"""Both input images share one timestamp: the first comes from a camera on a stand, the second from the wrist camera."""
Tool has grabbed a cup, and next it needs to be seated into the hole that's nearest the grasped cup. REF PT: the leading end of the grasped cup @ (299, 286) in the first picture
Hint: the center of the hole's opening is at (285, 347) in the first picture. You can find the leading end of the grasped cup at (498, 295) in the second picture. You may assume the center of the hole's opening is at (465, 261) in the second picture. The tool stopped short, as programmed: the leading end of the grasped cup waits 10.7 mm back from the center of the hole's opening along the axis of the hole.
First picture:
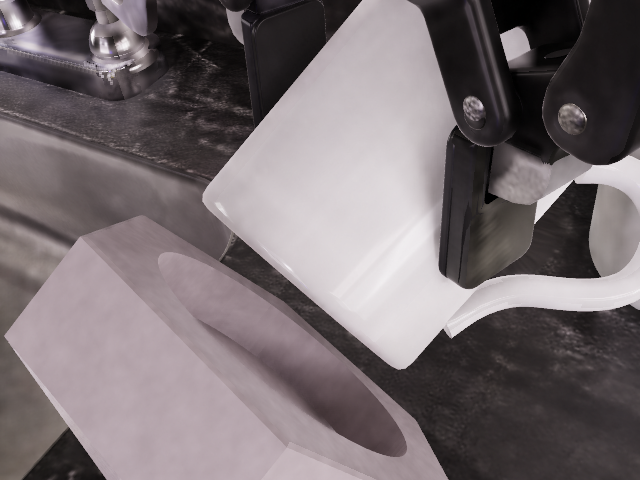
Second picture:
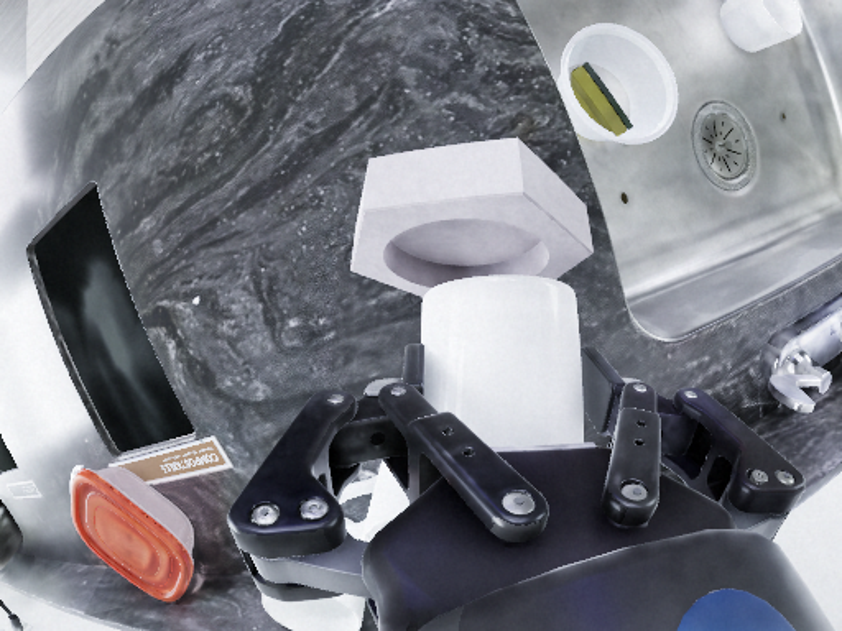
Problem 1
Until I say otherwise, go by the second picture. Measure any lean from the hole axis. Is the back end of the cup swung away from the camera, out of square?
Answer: Yes
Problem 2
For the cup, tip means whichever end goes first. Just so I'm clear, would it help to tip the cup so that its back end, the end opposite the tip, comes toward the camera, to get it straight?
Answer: Yes
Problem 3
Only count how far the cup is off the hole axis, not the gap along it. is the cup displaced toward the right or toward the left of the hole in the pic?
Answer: toward the right
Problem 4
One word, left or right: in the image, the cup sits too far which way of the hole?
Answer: right
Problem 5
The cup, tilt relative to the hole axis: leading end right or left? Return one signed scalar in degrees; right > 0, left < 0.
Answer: -1
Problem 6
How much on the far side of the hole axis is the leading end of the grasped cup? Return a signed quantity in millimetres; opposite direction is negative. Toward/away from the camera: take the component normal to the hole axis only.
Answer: 12
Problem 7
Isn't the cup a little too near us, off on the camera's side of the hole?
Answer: No
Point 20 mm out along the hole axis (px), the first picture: (340, 278)
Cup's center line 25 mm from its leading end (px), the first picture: (363, 211)
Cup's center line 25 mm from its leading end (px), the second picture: (500, 352)
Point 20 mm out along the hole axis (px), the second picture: (465, 307)
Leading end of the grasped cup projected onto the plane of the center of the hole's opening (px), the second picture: (498, 272)
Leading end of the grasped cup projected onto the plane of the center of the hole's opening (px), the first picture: (272, 319)
